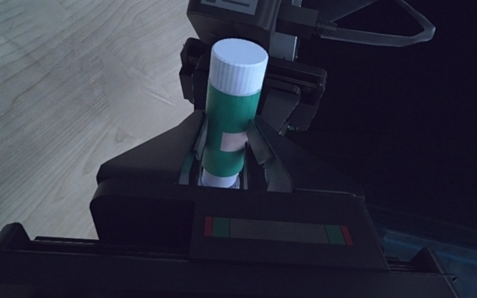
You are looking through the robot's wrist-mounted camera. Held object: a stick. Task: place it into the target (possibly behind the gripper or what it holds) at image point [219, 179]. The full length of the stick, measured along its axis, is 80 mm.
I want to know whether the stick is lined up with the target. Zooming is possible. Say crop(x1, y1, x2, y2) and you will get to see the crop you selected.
crop(150, 60, 300, 210)
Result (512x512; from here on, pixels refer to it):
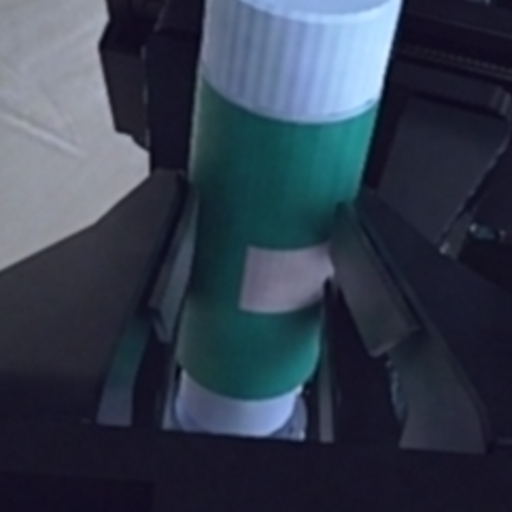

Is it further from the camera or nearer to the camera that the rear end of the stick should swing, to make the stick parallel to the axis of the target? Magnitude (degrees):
0°

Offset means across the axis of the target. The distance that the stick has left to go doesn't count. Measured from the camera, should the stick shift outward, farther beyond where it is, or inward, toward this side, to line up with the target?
Inward

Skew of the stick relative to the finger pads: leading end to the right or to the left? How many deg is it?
Left, 1°
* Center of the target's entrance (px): (236, 408)
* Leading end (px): (238, 393)
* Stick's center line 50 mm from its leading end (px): (275, 165)
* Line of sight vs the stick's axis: 40°
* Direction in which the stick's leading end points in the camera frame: [-0.15, 0.71, 0.69]
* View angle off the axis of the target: 40°
